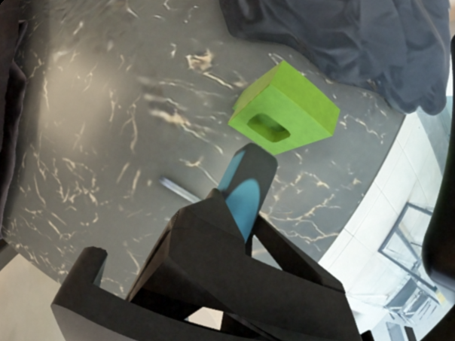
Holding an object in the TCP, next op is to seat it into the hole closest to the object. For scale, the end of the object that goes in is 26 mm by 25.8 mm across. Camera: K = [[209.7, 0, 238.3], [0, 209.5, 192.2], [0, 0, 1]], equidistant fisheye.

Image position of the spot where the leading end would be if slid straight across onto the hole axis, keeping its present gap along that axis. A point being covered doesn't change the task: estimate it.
[257, 149]
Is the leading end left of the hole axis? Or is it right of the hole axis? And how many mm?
2 mm right
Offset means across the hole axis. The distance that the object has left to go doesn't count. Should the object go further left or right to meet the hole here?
left
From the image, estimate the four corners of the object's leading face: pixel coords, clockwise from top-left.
[238, 149], [252, 139], [280, 159], [263, 166]
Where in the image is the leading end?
[258, 153]
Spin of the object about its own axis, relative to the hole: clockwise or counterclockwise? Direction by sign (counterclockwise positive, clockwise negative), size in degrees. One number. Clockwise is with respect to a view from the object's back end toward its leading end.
0
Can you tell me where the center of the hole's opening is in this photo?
[267, 128]
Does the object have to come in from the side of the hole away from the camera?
Yes
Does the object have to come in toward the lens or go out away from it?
in
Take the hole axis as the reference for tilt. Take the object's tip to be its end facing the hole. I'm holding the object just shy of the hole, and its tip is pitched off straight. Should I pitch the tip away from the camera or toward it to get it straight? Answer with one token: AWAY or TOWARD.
TOWARD
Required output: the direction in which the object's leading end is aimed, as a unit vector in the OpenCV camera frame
[0.41, -0.87, 0.29]
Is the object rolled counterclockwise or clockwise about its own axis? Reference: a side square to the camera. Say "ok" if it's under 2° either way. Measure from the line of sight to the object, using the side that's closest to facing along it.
clockwise
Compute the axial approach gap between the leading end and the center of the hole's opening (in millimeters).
18
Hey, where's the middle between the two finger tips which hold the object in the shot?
[229, 206]
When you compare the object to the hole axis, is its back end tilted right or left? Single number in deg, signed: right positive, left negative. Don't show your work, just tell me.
1
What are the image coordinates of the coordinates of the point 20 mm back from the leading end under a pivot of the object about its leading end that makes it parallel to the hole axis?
[246, 179]
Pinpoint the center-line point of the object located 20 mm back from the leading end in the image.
[246, 178]
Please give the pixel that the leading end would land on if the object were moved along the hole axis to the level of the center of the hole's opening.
[268, 133]
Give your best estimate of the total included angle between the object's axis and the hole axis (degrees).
5
